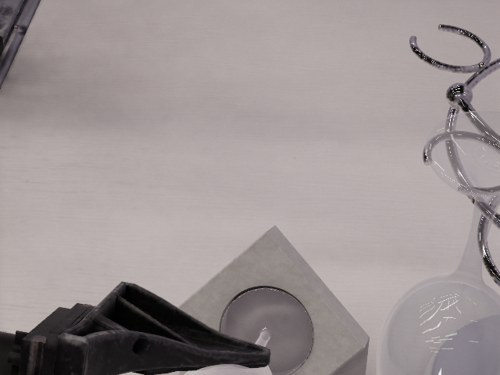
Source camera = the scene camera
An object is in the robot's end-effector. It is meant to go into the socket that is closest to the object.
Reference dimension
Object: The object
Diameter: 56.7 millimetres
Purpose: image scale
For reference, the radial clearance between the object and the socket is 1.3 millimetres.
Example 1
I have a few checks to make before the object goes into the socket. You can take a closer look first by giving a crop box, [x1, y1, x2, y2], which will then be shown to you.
[150, 195, 330, 375]
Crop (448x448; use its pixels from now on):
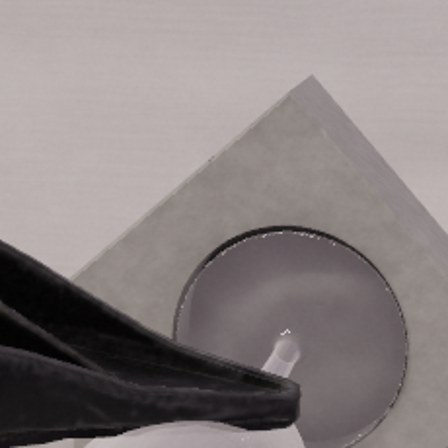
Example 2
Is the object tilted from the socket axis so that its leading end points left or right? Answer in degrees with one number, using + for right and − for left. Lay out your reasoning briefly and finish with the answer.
Leading end at (291, 344)
50 mm back along its center line: (262, 395)
If it were straight, that would be at (248, 395)
The difference has a component of 14.5 px right
At about 4.3 px/mm, that's 14.5 / 4.3 = 3.4 mm
Its back end leans asin(3.4 / 50) = 4° that way, so its leading end points left
So: -4
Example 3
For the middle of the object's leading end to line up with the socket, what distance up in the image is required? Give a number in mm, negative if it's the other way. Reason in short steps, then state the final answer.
Leading end at (291, 344), socket at (289, 344)
Gap along the axis ≈ 3.3 mm
Pushed straight in, it lands at (293, 341)
Its miss has a component of 2.7 px up in the image
Scale that way ≈ 3.98 px/mm
Offset = 2.7 / 3.98 = 0.7 mm
So: -0.7
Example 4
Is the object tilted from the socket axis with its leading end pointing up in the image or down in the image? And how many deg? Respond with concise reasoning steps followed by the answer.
Leading end at (291, 344)
50 mm back along its center line: (262, 395)
If it were straight, that would be at (248, 395)
The difference has a component of 0.2 px up in the image
At about 4.3 px/mm, that's 0.2 / 4.3 = 0.0 mm
Its back end leans asin(0.0 / 50) = 0° that way
So: 0 deg
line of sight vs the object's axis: 15 deg
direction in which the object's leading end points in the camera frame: [0.14, -0.11, 0.98]
